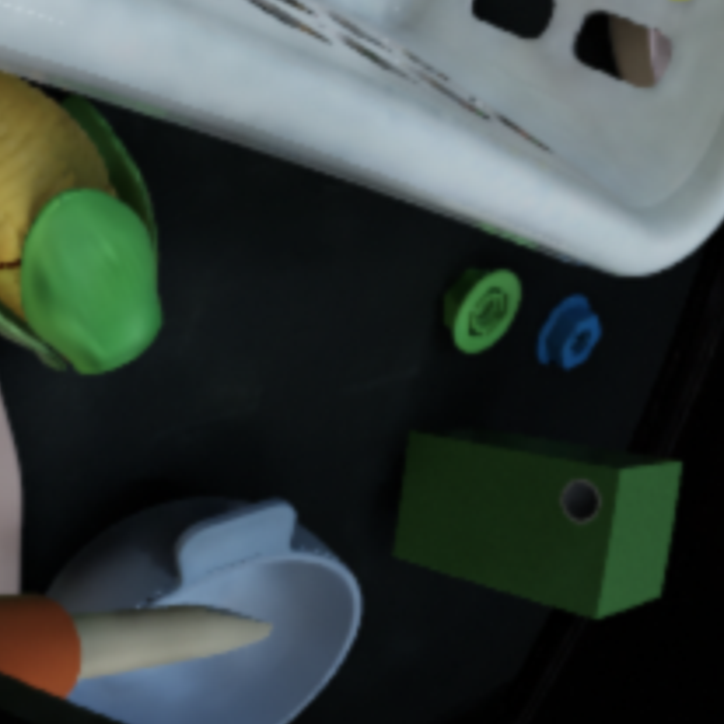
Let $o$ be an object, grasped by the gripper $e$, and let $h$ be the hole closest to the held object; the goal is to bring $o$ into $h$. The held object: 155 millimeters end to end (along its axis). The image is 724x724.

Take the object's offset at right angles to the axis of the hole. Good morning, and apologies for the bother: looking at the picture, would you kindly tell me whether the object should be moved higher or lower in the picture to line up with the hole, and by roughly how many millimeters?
Higher, by 19.4 mm

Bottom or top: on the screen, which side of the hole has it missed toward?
bottom

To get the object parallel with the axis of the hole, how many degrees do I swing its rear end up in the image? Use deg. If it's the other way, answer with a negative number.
-1

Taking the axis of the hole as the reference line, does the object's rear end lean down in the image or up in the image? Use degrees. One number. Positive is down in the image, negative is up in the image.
-1

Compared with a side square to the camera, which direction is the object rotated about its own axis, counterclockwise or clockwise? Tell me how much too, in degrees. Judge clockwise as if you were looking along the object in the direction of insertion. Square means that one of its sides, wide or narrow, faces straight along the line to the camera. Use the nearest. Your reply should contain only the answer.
clockwise, 26°

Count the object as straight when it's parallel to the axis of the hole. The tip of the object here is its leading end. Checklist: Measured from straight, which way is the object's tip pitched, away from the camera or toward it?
The tip is pitched 23° away from the camera.

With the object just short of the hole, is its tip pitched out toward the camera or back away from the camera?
Back away from the camera

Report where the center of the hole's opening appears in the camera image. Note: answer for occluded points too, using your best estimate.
(580, 501)

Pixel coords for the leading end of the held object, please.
(247, 622)

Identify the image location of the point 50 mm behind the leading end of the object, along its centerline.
(124, 640)

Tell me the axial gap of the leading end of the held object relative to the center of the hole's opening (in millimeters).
152.1 mm

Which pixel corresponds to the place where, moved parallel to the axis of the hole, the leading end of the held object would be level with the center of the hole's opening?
(584, 556)

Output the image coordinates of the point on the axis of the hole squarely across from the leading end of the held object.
(244, 541)
